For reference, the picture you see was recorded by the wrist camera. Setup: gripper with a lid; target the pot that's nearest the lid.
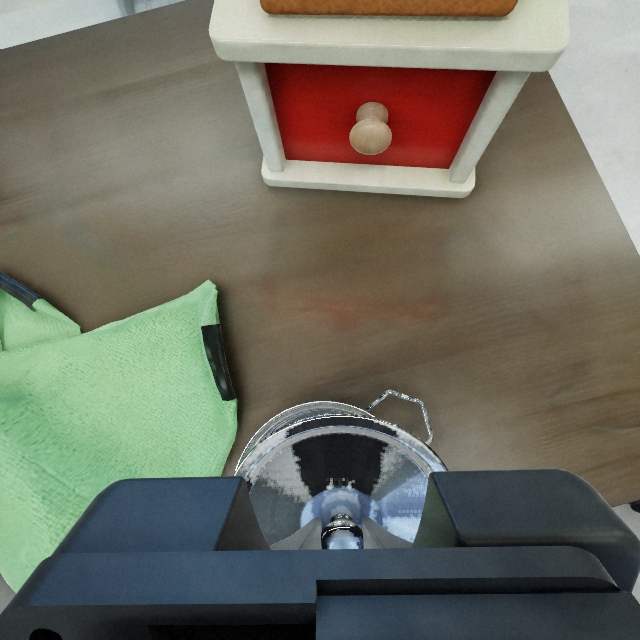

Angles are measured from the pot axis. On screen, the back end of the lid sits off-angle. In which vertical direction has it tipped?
Down

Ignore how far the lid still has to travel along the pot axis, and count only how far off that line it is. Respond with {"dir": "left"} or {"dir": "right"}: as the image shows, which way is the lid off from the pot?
{"dir": "right"}

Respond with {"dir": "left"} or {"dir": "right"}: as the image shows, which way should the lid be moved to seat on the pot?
{"dir": "left"}

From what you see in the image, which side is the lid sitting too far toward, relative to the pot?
The right

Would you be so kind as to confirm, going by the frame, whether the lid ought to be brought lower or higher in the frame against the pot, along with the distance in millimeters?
Lower, 1.5 mm
